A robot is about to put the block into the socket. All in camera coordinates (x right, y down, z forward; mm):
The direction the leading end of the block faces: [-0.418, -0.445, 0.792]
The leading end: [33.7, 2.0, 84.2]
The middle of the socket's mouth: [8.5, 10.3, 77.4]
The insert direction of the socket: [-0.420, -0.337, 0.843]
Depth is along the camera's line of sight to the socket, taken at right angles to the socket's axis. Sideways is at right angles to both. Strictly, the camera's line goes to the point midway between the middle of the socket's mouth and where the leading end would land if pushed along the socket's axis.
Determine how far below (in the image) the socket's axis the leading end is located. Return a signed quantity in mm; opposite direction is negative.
-19.9
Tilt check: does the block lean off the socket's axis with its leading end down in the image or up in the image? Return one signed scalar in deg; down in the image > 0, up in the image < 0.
-5
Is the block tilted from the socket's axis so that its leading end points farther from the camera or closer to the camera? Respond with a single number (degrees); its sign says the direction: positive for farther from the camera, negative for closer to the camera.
-4
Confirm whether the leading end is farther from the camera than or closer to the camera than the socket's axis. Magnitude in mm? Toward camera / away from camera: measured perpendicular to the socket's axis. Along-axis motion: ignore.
18.7 mm farther
